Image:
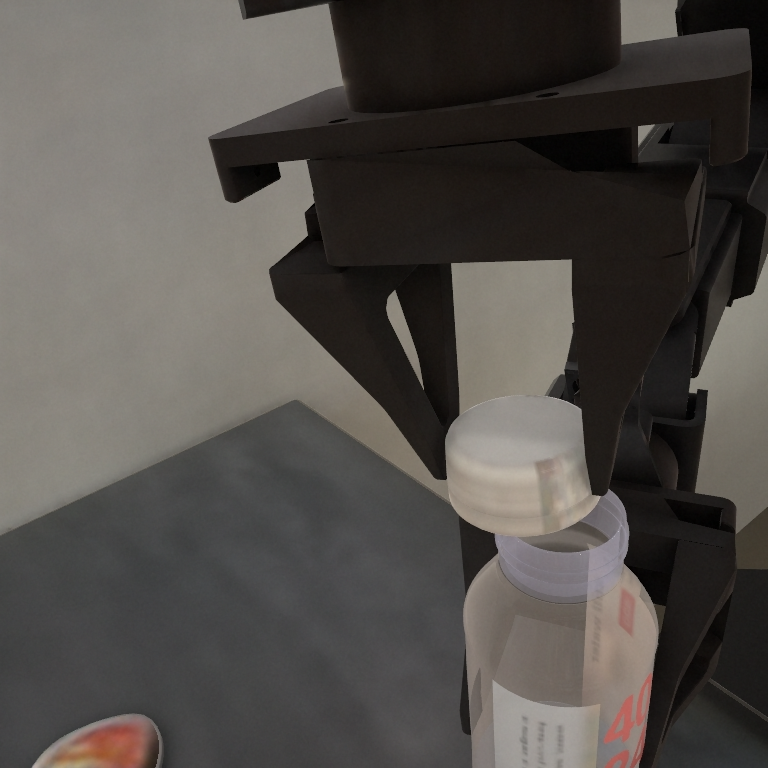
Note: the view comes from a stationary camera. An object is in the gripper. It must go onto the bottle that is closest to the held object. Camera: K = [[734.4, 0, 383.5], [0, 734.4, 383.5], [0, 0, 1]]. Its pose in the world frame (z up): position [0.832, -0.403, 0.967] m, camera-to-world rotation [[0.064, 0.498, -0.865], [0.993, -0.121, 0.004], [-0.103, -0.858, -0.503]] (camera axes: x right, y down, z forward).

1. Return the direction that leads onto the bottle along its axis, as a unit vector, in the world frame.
[0.00, 0.00, -1.00]
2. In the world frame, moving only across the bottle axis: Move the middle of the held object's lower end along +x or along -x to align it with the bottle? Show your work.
Move right ≈ 10.0 mm, along [0.25, 0.97, 0.00]
Move to the far side ≈ -2.2 mm, along [-0.97, 0.25, 0.00]
x: 10.0 × 0.25 + -2.2 × -0.97 = 4.6 mm
Answer: +x
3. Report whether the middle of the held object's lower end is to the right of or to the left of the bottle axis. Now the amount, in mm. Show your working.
Lower end at (524, 489), bottle at (560, 510)
Gap along the axis ≈ 5.0 mm
Pushed straight on, it lands at (524, 503)
Its miss has a component of 36.6 px left
Scale that way ≈ 3.66 px/mm
Offset = 36.6 / 3.66 = 10.0 mm
Answer: 10.0 mm left
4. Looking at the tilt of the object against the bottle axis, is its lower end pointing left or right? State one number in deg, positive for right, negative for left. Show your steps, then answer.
Lower end at (524, 489)
20 mm back along its center line: (518, 429)
If it were straight, that would be at (523, 430)
The difference has a component of 5.7 px left
At about 3.82 px/mm, that's 5.7 / 3.82 = 1.5 mm
Its top leans asin(1.5 / 20) = 4° that way, so its lower end points right
Answer: 4
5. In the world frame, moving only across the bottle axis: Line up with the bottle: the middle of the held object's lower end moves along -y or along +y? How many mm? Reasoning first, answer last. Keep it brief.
Move right ≈ 10.0 mm, along [0.25, 0.97, 0.00]
Move to the far side ≈ -2.2 mm, along [-0.97, 0.25, 0.00]
y: 10.0 × 0.97 + -2.2 × 0.25 = 9.1 mm
Answer: 9.1 mm +y
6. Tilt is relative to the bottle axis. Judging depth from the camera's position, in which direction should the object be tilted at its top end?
Toward the camera's position
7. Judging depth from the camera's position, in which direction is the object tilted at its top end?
Away from the camera's position
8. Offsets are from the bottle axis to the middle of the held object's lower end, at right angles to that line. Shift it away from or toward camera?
Toward
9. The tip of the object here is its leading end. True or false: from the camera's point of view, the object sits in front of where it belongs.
False
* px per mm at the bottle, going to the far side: 2.4
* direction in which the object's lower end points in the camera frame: [0.17, 0.87, 0.46]
